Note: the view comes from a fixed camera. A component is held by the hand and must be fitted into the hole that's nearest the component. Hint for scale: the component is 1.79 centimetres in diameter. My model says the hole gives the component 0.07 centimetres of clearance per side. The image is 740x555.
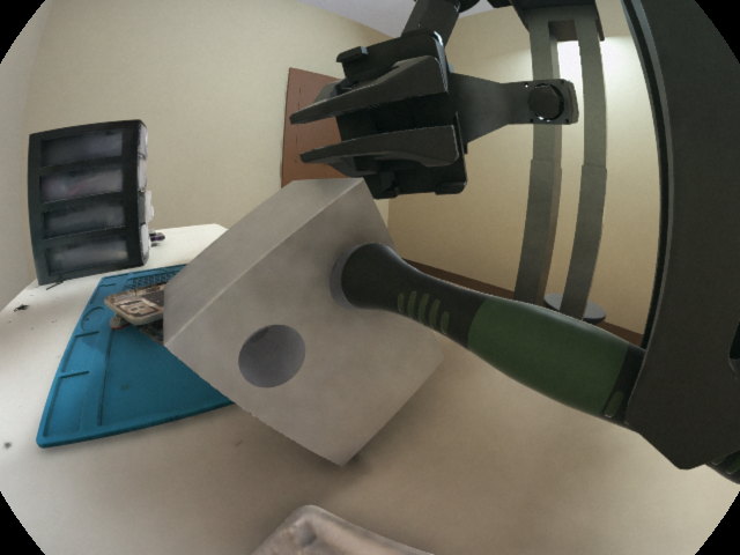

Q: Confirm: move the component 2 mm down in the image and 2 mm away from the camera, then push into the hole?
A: Yes. It's already straight, so go ahead.
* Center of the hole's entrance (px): (358, 278)
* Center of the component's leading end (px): (364, 273)
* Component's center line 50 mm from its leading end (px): (546, 351)
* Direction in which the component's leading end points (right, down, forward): [-0.61, -0.26, 0.75]
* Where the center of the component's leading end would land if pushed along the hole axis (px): (355, 269)
